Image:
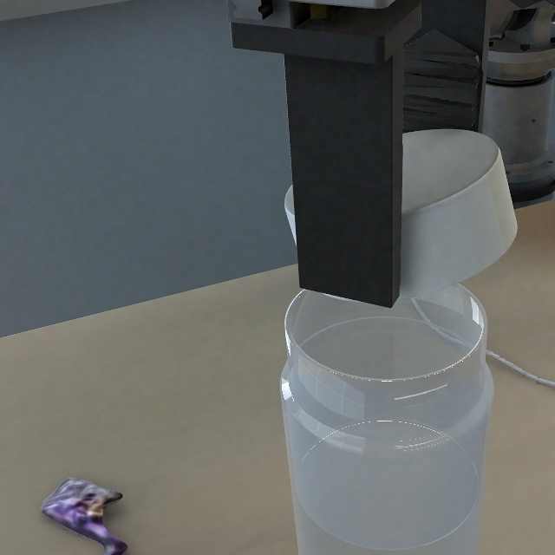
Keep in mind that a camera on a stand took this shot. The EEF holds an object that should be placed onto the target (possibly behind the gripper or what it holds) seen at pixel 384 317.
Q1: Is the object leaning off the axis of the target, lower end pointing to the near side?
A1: Yes
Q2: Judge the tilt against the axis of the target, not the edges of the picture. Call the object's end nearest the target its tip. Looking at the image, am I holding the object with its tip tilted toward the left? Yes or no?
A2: No
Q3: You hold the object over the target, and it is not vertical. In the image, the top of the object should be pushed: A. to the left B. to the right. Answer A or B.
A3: B
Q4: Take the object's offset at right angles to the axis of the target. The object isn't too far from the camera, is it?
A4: Yes, it is.
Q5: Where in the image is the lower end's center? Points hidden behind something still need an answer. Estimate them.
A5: (408,246)
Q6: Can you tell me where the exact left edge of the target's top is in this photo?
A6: (284,315)
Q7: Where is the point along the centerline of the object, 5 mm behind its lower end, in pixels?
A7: (405,232)
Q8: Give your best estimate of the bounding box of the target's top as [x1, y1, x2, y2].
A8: [284, 264, 487, 381]
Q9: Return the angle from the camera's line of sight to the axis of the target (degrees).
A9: 54
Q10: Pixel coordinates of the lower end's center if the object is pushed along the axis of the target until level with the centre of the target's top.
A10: (407,290)
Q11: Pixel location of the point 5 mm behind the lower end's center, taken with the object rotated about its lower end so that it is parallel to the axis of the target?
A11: (408,233)
